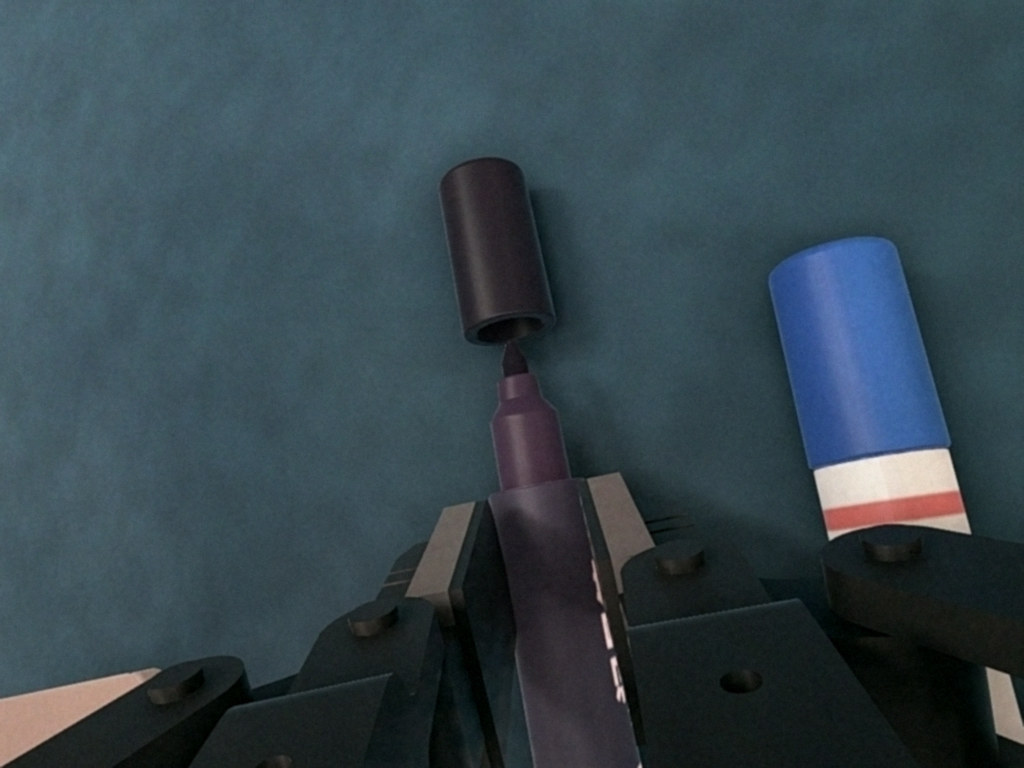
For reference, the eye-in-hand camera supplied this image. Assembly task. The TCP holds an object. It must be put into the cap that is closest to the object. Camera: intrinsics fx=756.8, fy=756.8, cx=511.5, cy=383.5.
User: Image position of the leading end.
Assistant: (510, 342)
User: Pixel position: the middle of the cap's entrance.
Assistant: (509, 330)
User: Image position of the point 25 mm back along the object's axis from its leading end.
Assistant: (536, 483)
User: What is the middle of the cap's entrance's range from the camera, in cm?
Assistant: 14.2 cm
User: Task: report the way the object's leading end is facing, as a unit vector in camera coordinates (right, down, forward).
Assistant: [-0.17, -0.97, 0.19]
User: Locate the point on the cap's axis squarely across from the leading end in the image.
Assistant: (514, 354)
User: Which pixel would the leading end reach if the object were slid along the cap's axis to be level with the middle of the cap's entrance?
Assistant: (505, 316)
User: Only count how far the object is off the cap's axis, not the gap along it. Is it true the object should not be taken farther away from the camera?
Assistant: No
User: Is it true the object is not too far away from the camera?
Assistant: Yes
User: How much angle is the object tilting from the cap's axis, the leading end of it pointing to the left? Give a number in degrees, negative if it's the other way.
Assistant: -1
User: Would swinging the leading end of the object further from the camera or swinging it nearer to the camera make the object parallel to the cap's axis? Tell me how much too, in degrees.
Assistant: 4 deg further
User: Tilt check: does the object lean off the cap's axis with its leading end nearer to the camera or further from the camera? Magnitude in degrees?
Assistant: 4 deg nearer
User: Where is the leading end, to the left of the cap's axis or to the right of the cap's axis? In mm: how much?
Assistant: 0.3 mm left
